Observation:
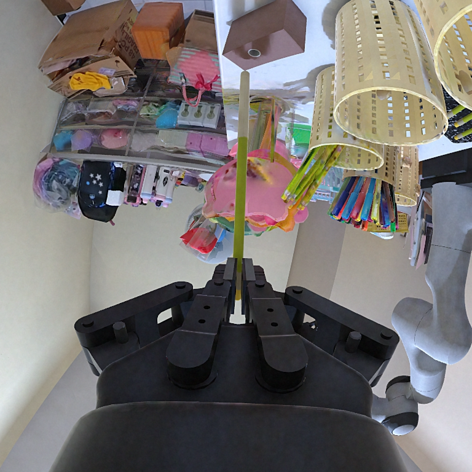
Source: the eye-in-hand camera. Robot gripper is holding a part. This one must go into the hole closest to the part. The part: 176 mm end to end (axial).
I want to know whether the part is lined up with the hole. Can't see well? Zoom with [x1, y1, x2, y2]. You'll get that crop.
[200, 20, 300, 120]
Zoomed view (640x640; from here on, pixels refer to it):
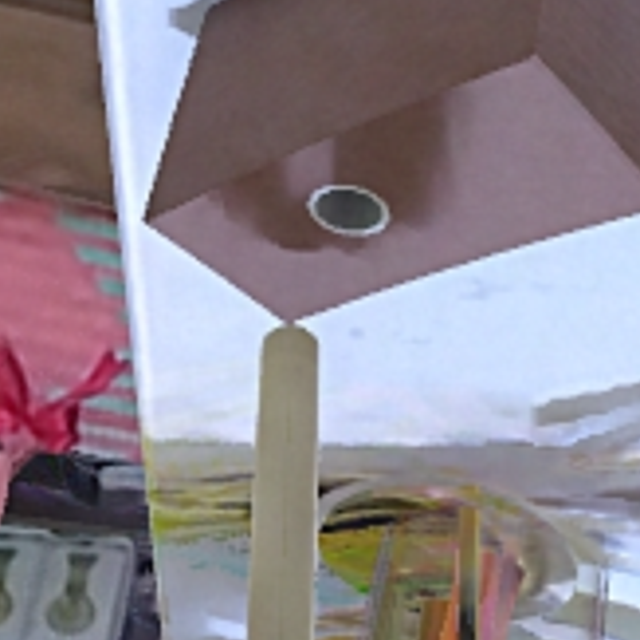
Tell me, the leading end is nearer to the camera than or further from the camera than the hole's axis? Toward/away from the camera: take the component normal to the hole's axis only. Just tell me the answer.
further
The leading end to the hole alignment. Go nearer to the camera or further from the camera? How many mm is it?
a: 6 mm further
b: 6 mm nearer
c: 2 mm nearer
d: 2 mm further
b
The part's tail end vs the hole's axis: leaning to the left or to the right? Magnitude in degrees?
right, 7 deg
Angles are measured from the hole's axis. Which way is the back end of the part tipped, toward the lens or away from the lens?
Toward the lens
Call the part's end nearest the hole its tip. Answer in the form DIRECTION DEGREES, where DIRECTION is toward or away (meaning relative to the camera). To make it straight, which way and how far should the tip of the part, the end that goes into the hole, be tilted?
toward 5
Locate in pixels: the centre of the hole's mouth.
(348, 210)
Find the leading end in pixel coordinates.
(290, 336)
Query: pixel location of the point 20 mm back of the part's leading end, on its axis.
(286, 454)
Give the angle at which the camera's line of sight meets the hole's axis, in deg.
49 deg
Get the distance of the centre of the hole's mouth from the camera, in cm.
21.0 cm
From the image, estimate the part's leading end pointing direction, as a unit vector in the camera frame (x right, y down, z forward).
[0.04, -1.00, 0.00]
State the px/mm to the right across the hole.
7.8
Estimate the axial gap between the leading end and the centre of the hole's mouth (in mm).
19 mm
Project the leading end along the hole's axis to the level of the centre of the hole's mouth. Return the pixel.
(314, 233)
